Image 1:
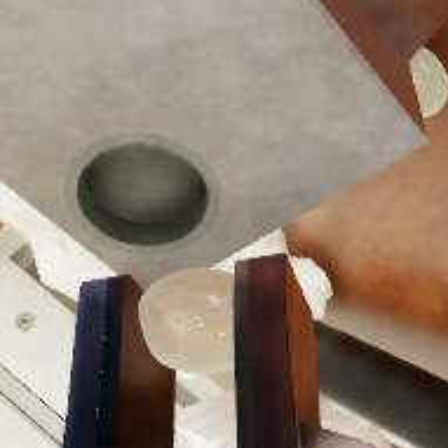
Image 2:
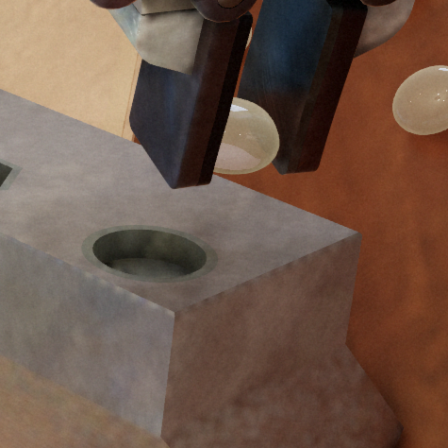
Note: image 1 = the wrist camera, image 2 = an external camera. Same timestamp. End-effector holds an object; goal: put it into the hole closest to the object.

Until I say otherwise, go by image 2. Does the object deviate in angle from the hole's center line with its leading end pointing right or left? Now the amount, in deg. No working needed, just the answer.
Left, 2.3°
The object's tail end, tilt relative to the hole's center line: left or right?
Right
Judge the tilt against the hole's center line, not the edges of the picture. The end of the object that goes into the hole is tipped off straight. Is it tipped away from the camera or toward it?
away
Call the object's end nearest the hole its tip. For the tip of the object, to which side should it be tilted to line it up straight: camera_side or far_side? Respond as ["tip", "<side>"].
["tip", "camera_side"]
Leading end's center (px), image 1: (204, 298)
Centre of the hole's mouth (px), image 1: (142, 197)
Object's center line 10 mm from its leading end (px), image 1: (201, 356)
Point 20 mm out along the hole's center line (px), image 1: (127, 284)
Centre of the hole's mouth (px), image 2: (149, 252)
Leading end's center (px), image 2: (223, 155)
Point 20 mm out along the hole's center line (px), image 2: (160, 153)
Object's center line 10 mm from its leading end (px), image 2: (231, 107)
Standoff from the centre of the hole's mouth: 21 mm
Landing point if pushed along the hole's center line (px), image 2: (210, 258)
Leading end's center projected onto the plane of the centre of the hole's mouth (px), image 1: (211, 208)
